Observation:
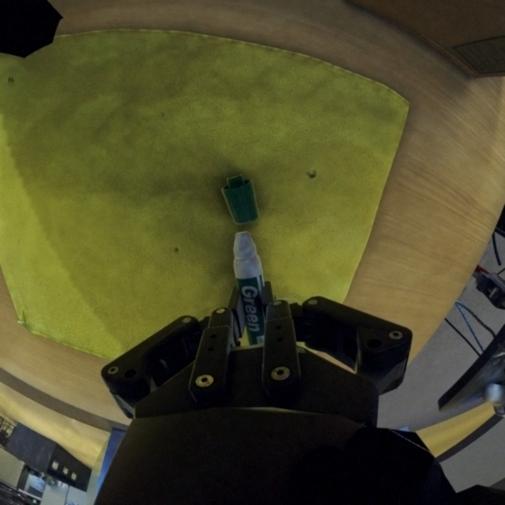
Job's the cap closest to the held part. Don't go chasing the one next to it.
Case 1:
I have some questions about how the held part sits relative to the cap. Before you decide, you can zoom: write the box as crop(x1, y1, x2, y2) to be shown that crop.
crop(190, 190, 290, 290)
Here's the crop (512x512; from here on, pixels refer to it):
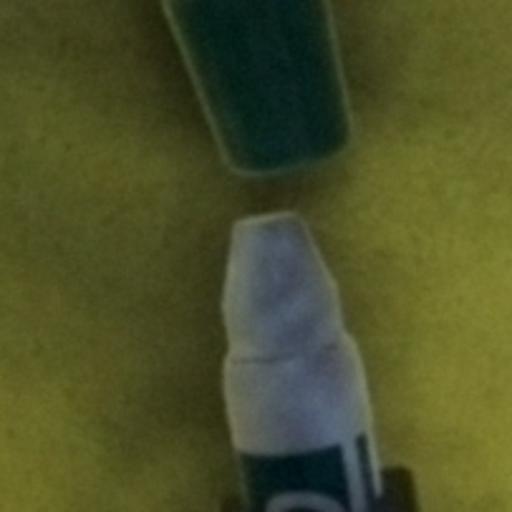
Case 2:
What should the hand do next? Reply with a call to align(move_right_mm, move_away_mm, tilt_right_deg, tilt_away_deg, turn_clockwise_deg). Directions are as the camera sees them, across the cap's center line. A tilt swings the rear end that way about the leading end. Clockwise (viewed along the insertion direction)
align(5.3, 1.6, 7, 16, 0)
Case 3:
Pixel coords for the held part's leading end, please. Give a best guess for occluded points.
(266, 217)
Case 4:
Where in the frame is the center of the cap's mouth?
(290, 148)
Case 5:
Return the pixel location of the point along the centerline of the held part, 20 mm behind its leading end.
(292, 373)
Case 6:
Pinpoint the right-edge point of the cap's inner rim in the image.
(347, 131)
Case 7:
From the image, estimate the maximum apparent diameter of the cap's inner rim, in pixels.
120
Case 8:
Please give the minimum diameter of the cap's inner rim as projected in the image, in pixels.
39
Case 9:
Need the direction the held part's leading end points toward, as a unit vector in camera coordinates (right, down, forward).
[-0.16, -0.97, -0.19]
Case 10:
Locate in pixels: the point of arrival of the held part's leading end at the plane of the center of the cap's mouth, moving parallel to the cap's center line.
(249, 165)
